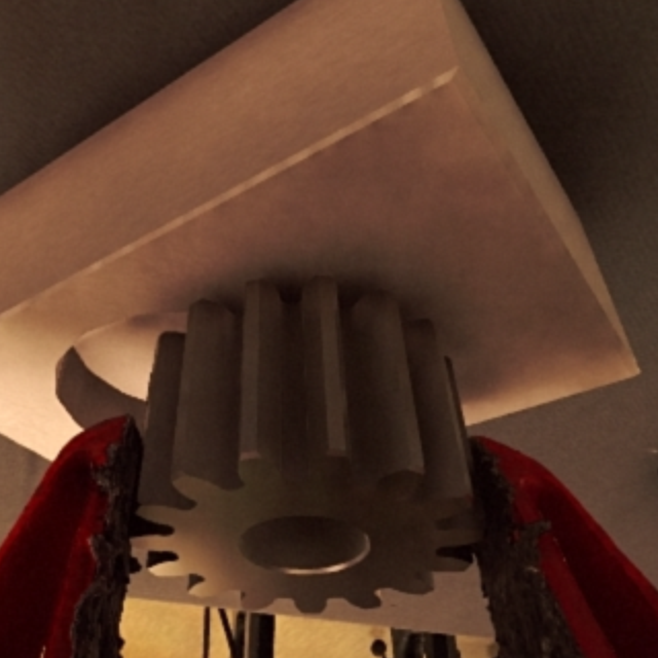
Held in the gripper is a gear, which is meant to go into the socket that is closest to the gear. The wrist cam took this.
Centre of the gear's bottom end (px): (298, 376)
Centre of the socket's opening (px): (195, 399)
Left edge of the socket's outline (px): (55, 394)
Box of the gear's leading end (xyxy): [151, 272, 450, 454]
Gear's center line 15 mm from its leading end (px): (301, 470)
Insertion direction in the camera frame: [0.04, -0.74, 0.67]
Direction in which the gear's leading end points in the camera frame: [0.04, -0.71, 0.71]
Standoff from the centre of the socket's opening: 0.0025 m
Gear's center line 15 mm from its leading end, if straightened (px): (300, 473)
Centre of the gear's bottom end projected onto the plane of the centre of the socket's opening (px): (298, 362)
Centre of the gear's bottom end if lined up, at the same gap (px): (194, 412)

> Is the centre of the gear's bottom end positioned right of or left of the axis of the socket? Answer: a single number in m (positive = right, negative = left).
0.0154

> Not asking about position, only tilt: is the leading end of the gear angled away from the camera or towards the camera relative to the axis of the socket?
Away

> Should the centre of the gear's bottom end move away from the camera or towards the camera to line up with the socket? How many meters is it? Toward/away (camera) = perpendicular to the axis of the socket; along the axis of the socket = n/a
0.0110 m away

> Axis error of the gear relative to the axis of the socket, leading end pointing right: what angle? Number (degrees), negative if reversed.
-0.1
